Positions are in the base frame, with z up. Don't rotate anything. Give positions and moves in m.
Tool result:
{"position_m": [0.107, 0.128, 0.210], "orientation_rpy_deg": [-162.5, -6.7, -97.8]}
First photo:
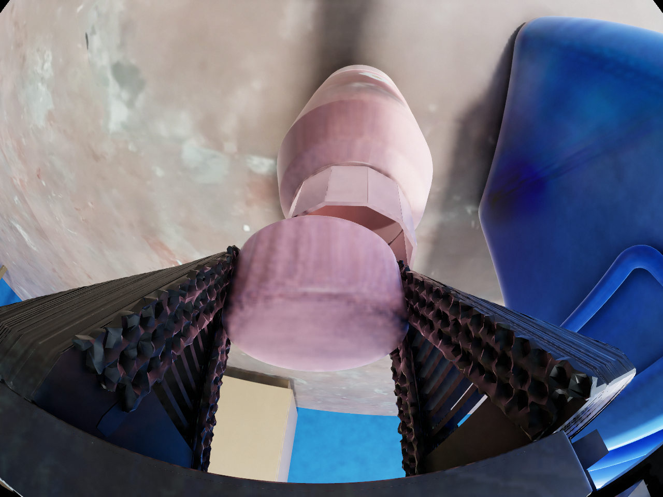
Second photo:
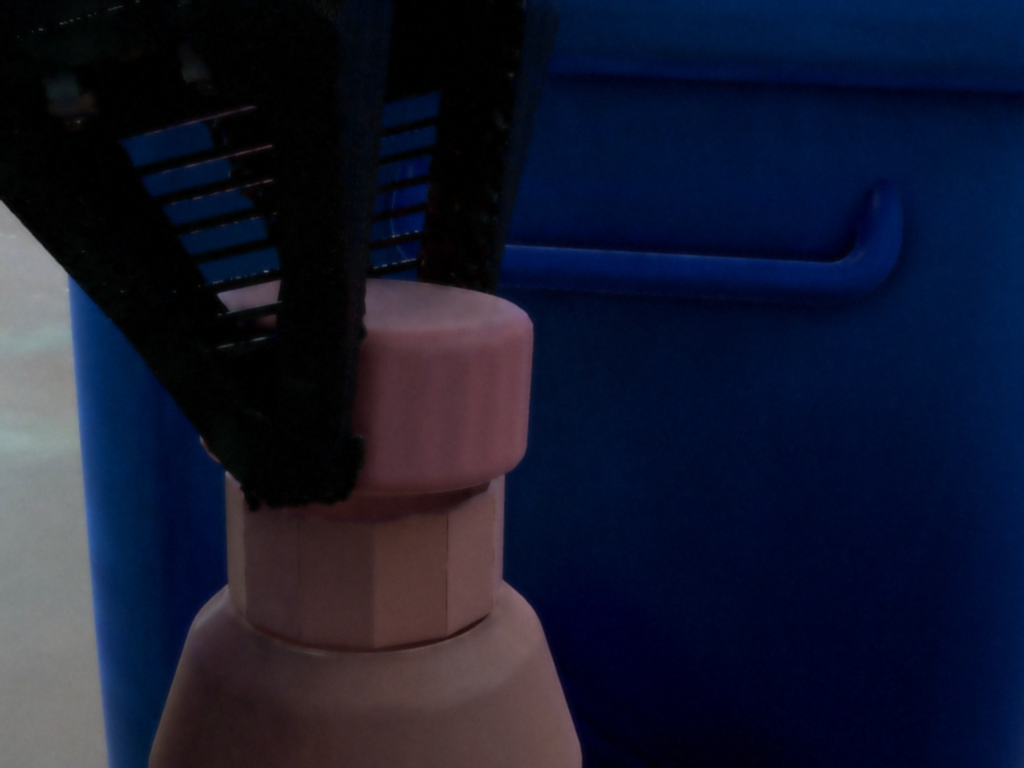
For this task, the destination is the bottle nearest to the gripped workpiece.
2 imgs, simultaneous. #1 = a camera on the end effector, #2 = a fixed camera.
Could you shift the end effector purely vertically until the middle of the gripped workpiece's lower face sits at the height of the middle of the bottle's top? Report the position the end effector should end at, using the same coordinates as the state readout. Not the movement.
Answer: [0.107, 0.128, 0.204]
